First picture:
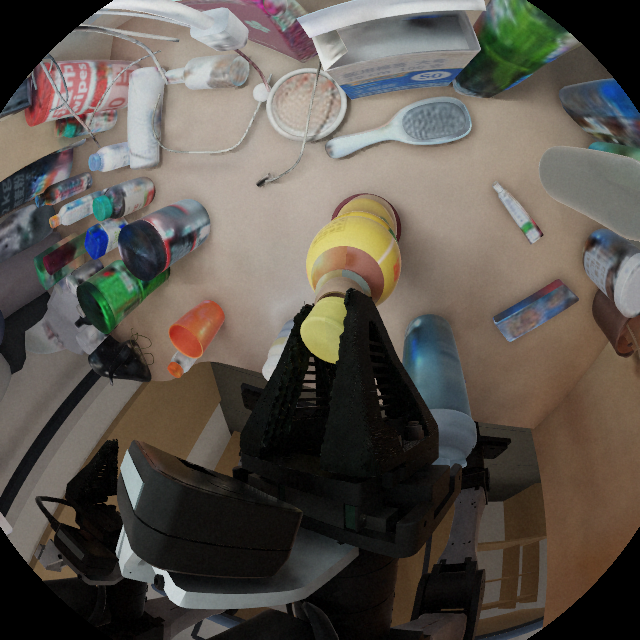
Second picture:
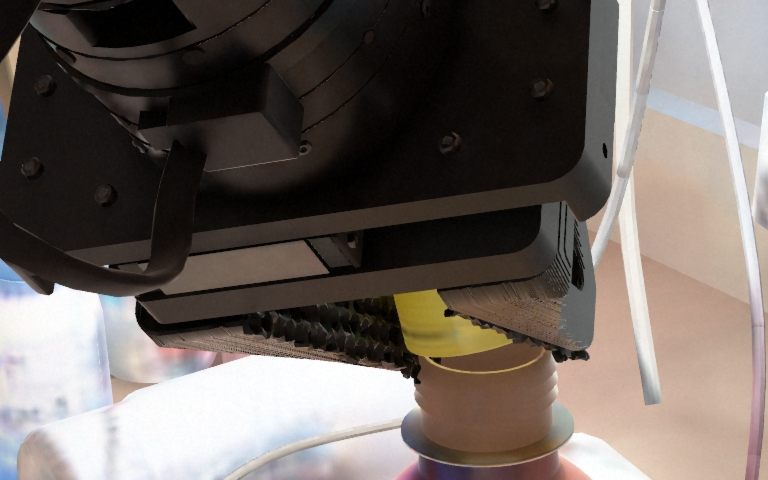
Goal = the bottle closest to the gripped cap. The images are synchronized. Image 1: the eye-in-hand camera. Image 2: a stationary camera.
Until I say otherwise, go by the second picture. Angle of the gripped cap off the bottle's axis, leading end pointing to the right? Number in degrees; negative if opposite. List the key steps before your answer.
Leading end at (485, 325)
10 mm back along its center line: (472, 275)
If it were straight, that would be at (484, 275)
The difference has a component of 11.7 px to the left
At about 5.44 px/mm, that's 11.7 / 5.44 = 2.2 mm
Its tail end leans asin(2.2 / 10) = 13° that way, so its leading end points to the right
Final answer: 13
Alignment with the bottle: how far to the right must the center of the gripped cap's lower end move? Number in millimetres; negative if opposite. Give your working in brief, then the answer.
Leading end at (485, 325), bottle at (484, 347)
Gap along the axis ≈ 5.9 mm
Pushed straight on, it lands at (487, 355)
Its miss has a component of 2.4 px to the right
Scale that way ≈ 5.36 px/mm
Offset = 2.4 / 5.36 = 0.4 mm
Final answer: -0.4
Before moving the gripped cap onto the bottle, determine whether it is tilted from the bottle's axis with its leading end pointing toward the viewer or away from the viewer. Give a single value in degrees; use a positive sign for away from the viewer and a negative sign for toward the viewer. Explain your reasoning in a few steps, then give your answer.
Leading end at (485, 325)
10 mm back along its center line: (472, 275)
If it were straight, that would be at (484, 275)
The difference has a component of 2.0 px away from the viewer
At about 2.05 px/mm, that's 2.0 / 2.05 = 1.0 mm
Its tail end leans asin(1.0 / 10) = 6° that way, so its leading end points toward the viewer
Final answer: -6
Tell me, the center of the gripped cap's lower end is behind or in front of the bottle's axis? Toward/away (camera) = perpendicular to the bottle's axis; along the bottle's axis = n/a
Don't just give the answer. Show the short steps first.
The second picture: leading end at (485, 325), bottle at (484, 347)
The first picture: leading end at (340, 321), bottle at (337, 311)
Let g be the gap along the axis, d the offset away from the second picture's camera, and s the offset to the right in the second picture
s ≈ 0.4 mm
In the second picture it looks 4.0 mm out along the axis: 0.92 g + 0.4 d = 4.0
In the first picture it looks 3.3 mm across the axis (right is positive): -0.9 d + 0.44 s = 3.3
Solving: g = 5.9 mm, d = -3.5 mm
Final answer: in front
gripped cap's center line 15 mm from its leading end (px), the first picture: (328, 340)
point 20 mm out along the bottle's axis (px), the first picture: (329, 334)
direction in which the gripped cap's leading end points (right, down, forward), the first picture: [0.44, -0.61, 0.66]
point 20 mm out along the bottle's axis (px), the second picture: (480, 248)
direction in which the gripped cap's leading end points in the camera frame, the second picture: [0.26, 0.93, 0.25]
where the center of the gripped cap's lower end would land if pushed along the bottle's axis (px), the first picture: (342, 314)
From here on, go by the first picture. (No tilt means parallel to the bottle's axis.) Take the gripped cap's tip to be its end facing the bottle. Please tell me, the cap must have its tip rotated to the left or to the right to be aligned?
To the left.
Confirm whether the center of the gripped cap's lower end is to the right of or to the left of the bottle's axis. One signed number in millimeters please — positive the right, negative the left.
3.3
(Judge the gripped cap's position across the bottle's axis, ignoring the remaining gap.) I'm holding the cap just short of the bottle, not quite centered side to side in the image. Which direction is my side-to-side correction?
Leftward.
